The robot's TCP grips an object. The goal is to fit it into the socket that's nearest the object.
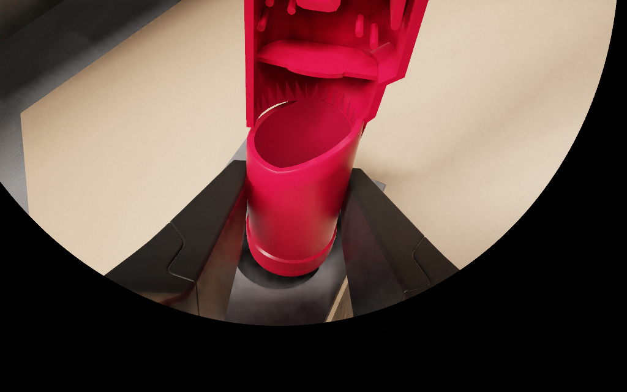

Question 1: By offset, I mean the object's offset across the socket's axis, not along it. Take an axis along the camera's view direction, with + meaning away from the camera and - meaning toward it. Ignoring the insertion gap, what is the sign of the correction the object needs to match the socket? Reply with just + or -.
-

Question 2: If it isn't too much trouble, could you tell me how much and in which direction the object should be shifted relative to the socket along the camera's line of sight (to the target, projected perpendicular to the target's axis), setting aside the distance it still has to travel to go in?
2.3 mm toward the camera

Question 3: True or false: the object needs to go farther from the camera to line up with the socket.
False

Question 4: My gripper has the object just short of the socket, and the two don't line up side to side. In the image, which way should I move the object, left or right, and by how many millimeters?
Left, 3.2 mm

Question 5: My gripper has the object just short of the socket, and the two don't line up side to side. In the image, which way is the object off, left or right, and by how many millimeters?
Right, 3.2 mm
